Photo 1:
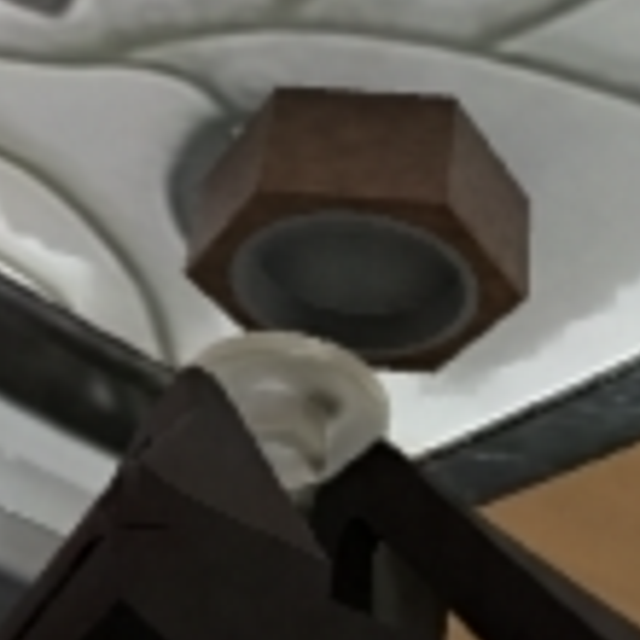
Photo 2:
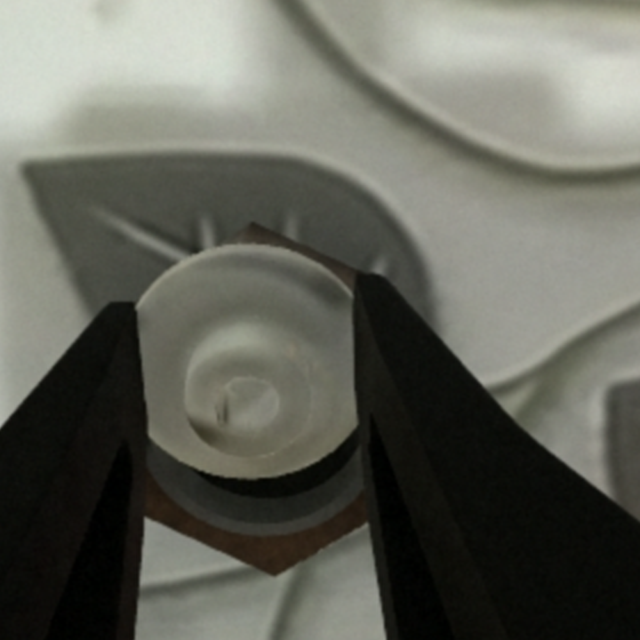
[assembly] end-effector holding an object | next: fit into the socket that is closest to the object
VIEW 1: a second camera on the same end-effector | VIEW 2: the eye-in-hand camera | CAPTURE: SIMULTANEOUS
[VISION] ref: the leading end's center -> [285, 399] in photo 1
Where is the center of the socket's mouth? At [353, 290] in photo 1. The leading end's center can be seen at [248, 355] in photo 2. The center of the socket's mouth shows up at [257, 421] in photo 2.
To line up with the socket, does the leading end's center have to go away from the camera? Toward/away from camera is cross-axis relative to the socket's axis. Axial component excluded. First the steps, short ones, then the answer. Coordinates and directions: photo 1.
Photo 1: leading end at [285, 399], socket at [353, 290]
Photo 2: leading end at [248, 355], socket at [257, 421]
Let g be the gap along the axis, d the offset away from photo 1's camera, and s the offset to the right in photo 1
s ≈ -7.3 mm
In photo 1 it looks 16.7 mm out along the axis: 0.82 g + 0.58 d + 0.01 s = 16.7
In photo 2 it looks -7.3 mm out along the axis: 0.44 g - 0.67 d + 0.59 s = -7.3
Solving: g = 11.8 mm, d = 12.2 mm
Answer: No
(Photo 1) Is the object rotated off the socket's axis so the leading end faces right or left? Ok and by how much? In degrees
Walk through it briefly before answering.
Leading end at [285, 399]
10 mm back along its center line: [275, 453]
If it were straight, that would be at [276, 459]
The difference has a component of 1.2 px left
At about 7.31 px/mm, that's 1.2 / 7.31 = 0.2 mm
Its tail end leans asin(0.2 / 10) = 1° that way, so its leading end points right
Answer: 1 deg right
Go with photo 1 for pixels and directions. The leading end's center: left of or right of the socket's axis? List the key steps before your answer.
Leading end at [285, 399], socket at [353, 290]
Gap along the axis ≈ 11.8 mm
Pushed straight in, it lands at [296, 330]
Its miss has a component of 50.7 px left
Scale that way ≈ 6.99 px/mm
Offset = 50.7 / 6.99 = 7.3 mm
Answer: Left
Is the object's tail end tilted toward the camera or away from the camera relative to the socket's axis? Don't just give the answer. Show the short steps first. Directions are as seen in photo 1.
If it were straight, the object would be seen about 60° from end-on
It's seen about 50° from end-on
Its tail end leans 60 - 50 = 10° toward the camera, so its leading end points away from the camera
Answer: Toward
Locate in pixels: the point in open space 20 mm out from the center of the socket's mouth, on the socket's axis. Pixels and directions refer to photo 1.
[337, 412]
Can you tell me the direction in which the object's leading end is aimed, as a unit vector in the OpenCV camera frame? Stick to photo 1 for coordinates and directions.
[0.14, -0.54, 0.83]
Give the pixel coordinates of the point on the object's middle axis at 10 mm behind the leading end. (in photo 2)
[247, 400]
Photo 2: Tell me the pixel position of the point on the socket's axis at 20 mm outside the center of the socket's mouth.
[240, 499]
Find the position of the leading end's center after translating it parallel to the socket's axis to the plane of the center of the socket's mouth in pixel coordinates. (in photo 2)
[257, 323]
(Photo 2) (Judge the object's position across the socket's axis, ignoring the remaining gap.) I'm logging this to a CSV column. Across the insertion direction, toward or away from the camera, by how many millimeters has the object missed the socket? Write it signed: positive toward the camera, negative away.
13.9
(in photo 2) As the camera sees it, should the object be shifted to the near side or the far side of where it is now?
the far side
